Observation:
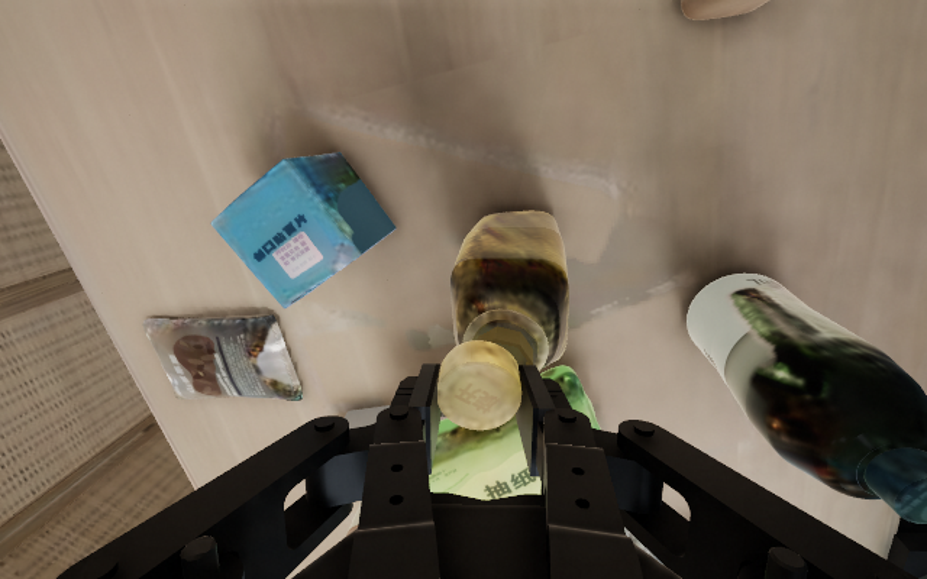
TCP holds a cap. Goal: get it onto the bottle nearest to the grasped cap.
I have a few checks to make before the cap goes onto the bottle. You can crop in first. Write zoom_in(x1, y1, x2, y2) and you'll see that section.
zoom_in(390, 260, 590, 460)
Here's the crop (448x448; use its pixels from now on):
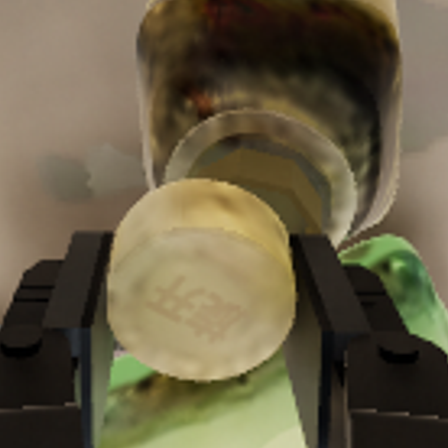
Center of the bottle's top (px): (249,239)
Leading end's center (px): (200,254)
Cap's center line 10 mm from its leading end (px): (203,289)
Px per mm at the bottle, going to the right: 5.8
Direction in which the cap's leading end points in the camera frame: [-0.01, -0.36, 0.93]
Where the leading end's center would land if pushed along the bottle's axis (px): (204,235)
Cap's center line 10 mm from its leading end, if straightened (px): (192,289)
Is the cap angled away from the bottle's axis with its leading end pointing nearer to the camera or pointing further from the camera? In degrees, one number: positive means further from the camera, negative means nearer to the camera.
2
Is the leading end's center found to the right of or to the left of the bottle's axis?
Left
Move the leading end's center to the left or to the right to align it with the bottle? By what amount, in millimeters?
8 mm right
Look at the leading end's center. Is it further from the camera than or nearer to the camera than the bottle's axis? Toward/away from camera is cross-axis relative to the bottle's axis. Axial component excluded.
Further
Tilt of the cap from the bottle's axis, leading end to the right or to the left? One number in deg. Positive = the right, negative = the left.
-9
